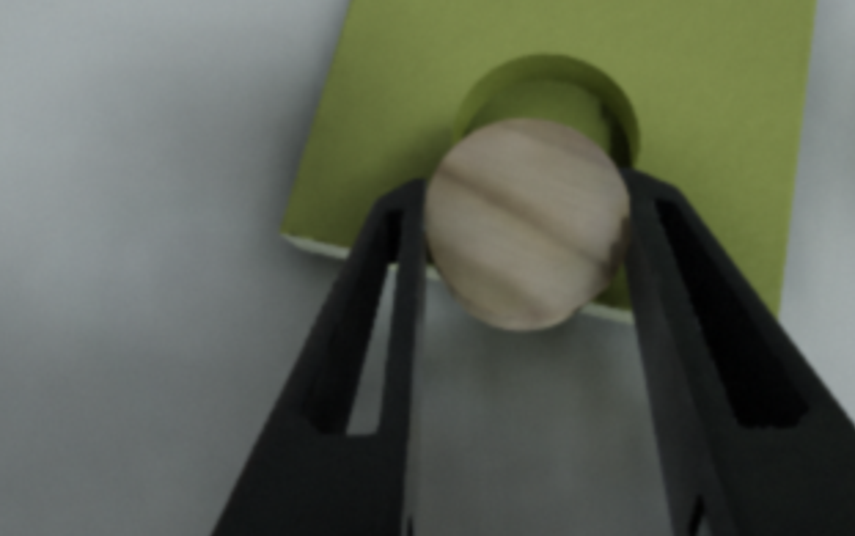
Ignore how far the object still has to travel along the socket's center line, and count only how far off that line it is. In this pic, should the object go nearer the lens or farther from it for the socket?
Farther
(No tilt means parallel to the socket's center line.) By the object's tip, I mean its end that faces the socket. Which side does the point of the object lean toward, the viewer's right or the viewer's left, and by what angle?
The viewer's left, 3.5°
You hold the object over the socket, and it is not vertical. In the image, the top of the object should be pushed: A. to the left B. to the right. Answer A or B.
A
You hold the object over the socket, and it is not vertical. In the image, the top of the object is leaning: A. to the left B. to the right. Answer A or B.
B
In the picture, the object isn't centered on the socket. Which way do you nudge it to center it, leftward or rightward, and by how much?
Rightward, 4.3 mm
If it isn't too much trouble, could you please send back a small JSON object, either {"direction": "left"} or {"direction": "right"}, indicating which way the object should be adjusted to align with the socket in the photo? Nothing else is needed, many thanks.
{"direction": "right"}
